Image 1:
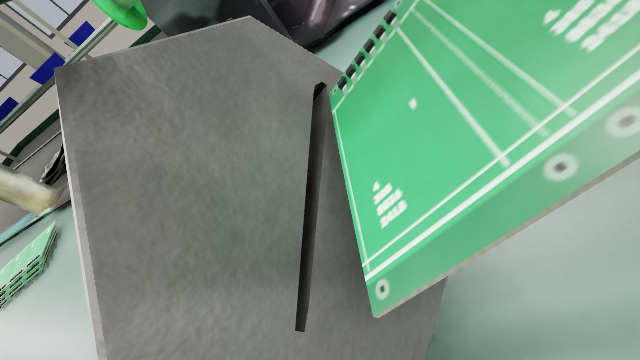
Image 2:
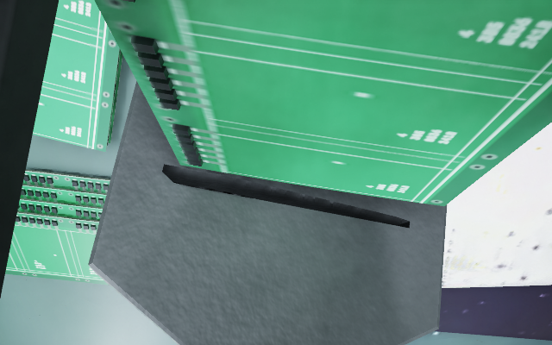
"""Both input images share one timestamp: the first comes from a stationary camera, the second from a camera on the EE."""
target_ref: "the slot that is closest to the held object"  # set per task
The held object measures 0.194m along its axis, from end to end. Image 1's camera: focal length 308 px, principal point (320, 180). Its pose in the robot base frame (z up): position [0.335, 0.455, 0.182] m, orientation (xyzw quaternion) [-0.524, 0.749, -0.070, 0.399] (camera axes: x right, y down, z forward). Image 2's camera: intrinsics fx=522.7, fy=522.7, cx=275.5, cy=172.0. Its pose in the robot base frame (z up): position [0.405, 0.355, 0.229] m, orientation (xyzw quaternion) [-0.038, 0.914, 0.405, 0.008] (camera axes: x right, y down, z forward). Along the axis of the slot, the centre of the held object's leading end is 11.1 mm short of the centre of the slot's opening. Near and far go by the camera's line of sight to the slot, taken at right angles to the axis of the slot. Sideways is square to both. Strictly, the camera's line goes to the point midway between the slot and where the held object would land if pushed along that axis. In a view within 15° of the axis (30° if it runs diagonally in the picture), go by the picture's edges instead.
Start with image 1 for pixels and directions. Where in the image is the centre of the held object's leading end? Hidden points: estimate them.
(344, 165)

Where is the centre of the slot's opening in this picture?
(315, 175)

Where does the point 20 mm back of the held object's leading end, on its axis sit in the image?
(395, 108)

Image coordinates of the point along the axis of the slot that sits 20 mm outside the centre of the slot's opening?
(358, 138)

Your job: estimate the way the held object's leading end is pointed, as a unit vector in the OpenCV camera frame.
[-0.55, 0.64, 0.54]

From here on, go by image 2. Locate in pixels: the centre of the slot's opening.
(292, 197)

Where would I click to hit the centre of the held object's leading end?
(311, 184)

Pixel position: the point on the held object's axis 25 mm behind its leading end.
(318, 156)

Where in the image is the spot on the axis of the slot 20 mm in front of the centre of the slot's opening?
(313, 183)

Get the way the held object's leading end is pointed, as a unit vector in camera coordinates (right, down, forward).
[-0.01, 0.31, 0.95]

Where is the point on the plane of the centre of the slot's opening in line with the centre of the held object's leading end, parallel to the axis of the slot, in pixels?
(299, 191)

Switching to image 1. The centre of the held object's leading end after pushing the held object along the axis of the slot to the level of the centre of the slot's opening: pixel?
(321, 183)

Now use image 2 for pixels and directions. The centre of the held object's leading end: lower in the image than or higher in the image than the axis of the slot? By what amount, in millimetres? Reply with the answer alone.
2.0 mm higher

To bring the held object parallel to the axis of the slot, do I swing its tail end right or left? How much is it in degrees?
15° right

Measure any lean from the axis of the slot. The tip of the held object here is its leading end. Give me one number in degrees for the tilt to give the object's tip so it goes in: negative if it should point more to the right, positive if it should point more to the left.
+15°

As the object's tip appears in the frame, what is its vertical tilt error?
Tip tilted down

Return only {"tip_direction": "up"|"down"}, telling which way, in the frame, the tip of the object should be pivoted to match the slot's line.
{"tip_direction": "up"}

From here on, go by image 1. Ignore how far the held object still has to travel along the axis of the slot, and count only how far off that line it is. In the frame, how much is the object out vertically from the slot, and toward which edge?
3.1 mm, toward the bottom edge
